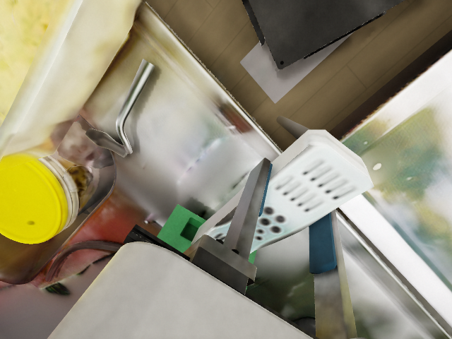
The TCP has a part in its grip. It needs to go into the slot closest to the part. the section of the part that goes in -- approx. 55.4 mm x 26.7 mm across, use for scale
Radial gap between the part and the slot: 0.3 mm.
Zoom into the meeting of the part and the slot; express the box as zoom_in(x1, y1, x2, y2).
zoom_in(180, 79, 440, 339)
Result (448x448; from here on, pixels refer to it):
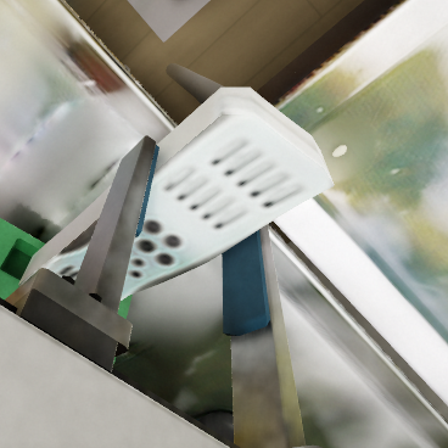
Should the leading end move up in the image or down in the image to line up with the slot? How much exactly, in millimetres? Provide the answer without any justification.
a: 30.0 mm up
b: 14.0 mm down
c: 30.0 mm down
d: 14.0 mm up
d
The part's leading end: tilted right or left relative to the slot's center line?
Left
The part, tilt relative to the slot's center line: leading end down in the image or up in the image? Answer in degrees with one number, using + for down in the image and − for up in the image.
+6
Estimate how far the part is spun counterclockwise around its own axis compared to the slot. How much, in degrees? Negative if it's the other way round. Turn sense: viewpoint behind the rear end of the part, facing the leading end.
+1
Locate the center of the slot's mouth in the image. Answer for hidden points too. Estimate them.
[43, 271]
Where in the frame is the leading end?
[58, 291]
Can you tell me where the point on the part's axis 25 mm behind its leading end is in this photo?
[78, 277]
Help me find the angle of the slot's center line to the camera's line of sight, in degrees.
26 degrees
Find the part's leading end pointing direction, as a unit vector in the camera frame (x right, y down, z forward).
[-0.54, 0.58, 0.61]
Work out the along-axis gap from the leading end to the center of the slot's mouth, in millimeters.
6.1 mm
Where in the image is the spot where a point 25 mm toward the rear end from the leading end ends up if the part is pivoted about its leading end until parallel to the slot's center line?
[72, 279]
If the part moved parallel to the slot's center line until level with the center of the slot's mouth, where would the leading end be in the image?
[55, 293]
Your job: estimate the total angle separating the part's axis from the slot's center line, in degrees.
11 degrees
